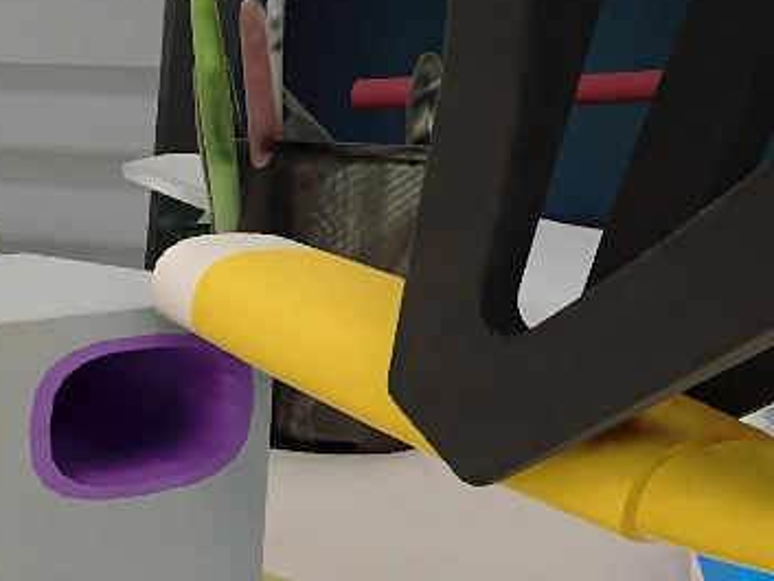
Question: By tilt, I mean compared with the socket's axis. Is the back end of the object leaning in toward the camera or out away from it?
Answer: toward
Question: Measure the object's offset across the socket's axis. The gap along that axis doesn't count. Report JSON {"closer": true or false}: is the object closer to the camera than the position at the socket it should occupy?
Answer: {"closer": false}
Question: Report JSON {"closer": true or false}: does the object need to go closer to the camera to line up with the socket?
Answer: {"closer": true}
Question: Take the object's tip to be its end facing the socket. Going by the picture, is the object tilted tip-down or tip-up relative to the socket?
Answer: tip-up
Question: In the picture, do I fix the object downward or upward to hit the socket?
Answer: Fix it downward in the picture.
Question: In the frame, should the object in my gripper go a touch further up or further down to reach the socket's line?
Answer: down
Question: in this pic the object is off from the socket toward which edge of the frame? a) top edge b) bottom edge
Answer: a
